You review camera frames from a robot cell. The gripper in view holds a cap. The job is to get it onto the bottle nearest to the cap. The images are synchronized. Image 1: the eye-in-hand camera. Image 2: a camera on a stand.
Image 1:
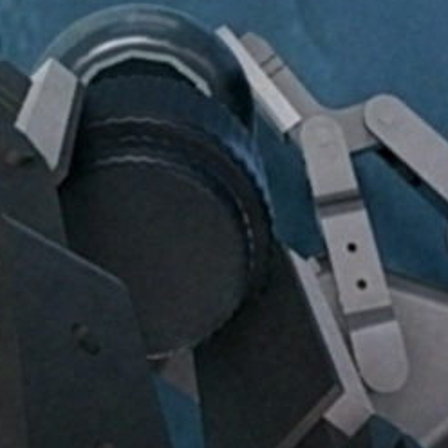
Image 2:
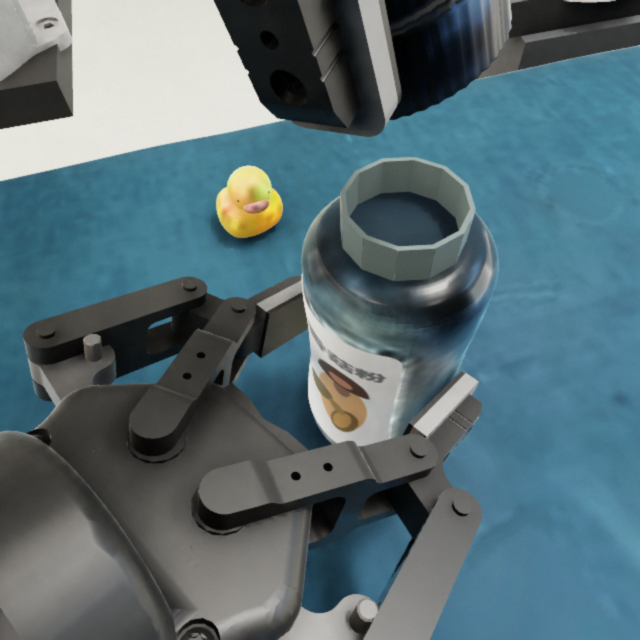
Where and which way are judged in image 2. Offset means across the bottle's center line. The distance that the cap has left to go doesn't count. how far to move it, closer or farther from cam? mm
farther, 1.9 mm
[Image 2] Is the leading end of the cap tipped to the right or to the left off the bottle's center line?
Right
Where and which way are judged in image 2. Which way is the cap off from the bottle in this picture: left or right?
left
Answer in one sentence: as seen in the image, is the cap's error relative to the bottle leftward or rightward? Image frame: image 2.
Its error is leftward.
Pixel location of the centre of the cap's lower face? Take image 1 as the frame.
(141, 189)
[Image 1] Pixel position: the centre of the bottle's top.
(139, 131)
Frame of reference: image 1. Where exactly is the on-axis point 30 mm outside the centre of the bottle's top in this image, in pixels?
(141, 148)
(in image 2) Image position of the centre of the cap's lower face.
(403, 53)
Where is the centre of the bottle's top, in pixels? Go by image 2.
(406, 199)
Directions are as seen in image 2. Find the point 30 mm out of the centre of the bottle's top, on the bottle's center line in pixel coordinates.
(421, 98)
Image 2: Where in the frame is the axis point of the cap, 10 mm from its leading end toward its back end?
(389, 4)
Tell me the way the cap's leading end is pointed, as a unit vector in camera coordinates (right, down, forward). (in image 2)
[0.38, 0.52, 0.76]
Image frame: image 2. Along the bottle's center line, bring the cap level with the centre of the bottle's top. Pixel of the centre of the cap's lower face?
(387, 203)
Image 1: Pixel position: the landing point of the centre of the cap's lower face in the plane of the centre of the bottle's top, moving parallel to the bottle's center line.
(139, 156)
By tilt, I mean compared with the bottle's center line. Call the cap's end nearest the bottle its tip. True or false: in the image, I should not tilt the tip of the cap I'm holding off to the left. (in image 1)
False
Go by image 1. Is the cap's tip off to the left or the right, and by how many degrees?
The right, 4°
